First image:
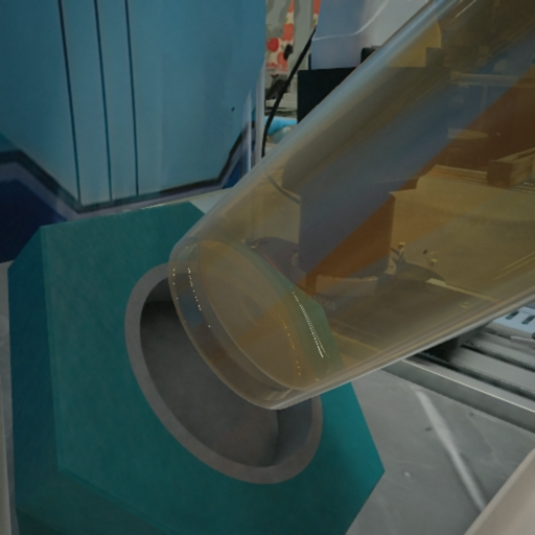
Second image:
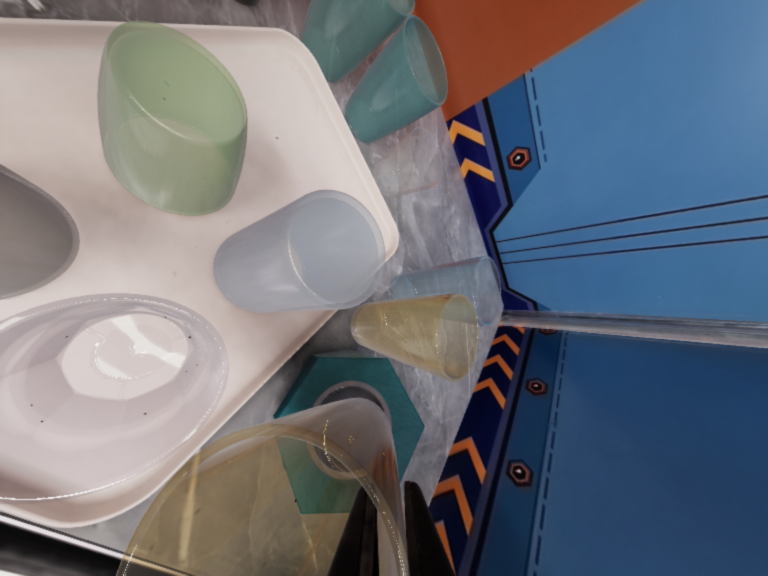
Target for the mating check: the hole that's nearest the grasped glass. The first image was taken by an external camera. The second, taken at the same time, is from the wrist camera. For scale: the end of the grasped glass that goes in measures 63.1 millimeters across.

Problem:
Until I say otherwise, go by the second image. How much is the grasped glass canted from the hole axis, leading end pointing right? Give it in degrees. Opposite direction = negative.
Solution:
9
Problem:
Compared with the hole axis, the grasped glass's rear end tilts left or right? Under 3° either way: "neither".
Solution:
Left
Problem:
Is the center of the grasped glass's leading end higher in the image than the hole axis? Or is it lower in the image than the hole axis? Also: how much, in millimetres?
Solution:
Lower, 5.4 mm
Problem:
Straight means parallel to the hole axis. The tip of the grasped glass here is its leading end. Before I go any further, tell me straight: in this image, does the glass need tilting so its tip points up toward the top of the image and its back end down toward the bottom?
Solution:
No
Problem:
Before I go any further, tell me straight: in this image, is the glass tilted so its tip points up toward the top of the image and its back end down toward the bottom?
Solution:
Yes
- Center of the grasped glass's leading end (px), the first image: [237, 320]
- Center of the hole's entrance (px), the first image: [233, 361]
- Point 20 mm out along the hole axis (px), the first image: [276, 327]
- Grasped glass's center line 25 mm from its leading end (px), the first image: [302, 277]
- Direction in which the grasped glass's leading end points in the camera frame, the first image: [-0.77, 0.53, 0.37]
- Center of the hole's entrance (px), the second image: [349, 426]
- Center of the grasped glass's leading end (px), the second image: [357, 435]
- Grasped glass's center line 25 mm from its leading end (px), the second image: [350, 446]
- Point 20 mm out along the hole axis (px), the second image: [347, 430]
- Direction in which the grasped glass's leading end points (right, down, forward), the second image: [0.09, 0.30, 0.95]
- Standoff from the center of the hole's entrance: 9.6 mm
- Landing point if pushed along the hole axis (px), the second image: [357, 433]
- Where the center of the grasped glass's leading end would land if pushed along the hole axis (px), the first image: [217, 336]
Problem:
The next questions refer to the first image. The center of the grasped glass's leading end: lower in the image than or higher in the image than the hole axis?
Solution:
Higher
